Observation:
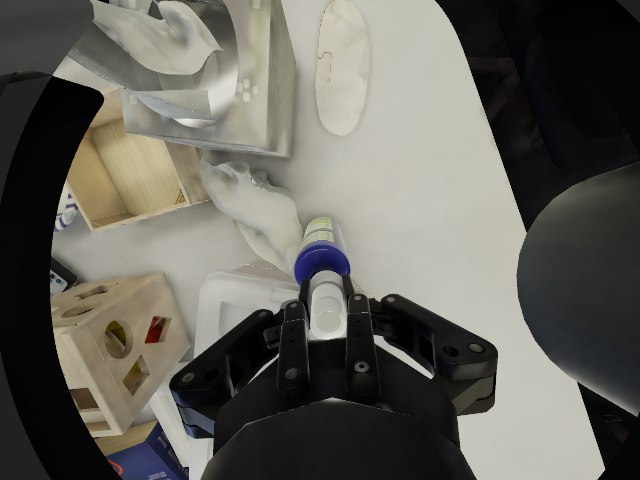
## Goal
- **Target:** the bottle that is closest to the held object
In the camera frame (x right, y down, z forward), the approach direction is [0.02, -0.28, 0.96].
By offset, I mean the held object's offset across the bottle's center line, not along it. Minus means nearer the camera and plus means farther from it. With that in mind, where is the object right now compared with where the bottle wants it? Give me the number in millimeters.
+1.7 mm

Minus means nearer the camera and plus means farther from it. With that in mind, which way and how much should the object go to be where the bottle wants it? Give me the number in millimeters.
-1.7 mm
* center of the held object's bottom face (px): x=326, y=286
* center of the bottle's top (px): x=322, y=282
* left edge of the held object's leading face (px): x=309, y=286
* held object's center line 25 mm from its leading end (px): x=327, y=303
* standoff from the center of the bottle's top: 2.8 mm
